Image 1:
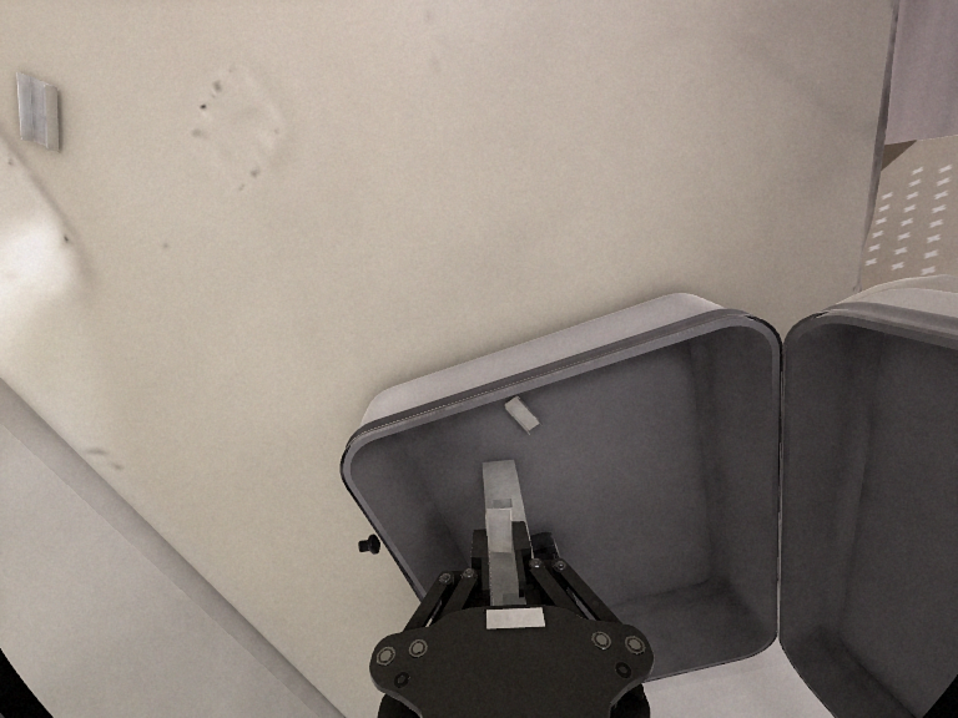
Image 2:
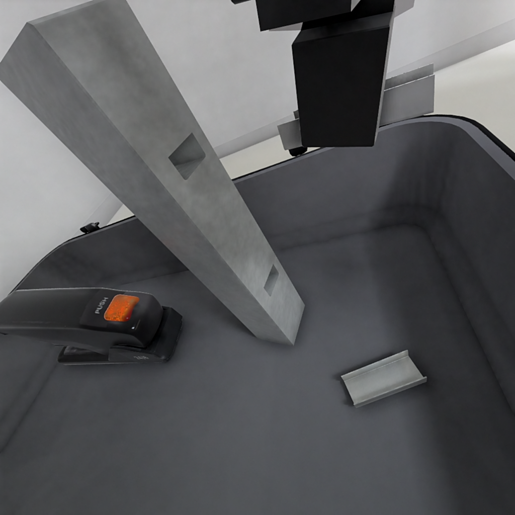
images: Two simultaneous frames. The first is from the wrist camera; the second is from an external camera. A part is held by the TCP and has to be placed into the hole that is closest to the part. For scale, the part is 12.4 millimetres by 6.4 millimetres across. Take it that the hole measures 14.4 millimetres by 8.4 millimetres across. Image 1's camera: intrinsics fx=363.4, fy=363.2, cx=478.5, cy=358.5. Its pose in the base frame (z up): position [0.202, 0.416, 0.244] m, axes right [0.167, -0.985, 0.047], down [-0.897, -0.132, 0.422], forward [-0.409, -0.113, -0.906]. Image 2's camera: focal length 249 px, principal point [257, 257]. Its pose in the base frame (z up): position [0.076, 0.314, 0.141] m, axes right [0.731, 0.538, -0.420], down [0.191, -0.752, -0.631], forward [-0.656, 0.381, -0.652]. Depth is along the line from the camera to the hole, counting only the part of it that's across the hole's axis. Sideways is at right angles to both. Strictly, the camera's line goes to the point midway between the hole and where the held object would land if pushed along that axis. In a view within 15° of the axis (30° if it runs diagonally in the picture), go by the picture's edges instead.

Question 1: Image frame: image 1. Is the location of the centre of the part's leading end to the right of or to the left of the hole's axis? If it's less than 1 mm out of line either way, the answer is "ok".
Left
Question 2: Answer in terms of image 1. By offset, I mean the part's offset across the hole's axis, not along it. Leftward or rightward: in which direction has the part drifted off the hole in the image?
Leftward
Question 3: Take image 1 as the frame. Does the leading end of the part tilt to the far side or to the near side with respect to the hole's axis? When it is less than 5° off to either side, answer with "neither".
neither
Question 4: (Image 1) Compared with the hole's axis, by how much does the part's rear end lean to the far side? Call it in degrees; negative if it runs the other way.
0
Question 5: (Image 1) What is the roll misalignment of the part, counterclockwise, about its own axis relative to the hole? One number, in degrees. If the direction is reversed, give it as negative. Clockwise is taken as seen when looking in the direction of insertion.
-10
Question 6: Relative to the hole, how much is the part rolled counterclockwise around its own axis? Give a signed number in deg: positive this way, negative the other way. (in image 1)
-10
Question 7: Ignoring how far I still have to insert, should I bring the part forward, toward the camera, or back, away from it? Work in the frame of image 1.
I should bring it forward.
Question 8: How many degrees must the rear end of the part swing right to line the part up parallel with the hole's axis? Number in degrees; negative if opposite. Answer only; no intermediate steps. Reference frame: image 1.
-1
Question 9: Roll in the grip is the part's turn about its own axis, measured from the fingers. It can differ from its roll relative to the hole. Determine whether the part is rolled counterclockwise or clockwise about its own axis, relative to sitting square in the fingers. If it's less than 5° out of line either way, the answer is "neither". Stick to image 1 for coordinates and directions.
Clockwise
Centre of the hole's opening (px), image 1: [515, 600]
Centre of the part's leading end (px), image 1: [501, 556]
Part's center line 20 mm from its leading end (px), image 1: [499, 530]
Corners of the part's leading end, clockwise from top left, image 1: [489, 550], [513, 552], [512, 563], [488, 561]
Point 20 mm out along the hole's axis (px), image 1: [514, 577]
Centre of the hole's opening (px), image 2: [188, 156]
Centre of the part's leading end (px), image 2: [289, 130]
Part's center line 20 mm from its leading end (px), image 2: [369, 106]
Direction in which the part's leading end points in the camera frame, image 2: [-0.83, -0.01, 0.55]
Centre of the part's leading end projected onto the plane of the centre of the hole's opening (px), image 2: [203, 156]
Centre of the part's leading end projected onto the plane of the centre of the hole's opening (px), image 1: [503, 594]
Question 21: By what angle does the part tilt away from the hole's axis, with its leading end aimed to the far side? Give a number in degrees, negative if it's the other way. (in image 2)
+1
